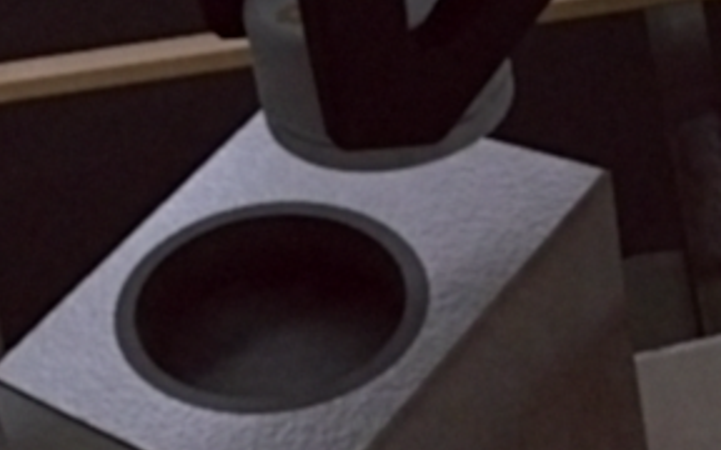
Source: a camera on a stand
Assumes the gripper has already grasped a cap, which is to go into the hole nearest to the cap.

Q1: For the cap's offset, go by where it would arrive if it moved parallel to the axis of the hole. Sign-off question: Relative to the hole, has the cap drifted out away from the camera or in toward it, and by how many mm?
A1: Out away from the camera, 9.8 mm
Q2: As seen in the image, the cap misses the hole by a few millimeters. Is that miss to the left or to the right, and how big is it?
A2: To the right, 20.7 mm
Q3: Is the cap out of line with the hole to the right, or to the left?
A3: right
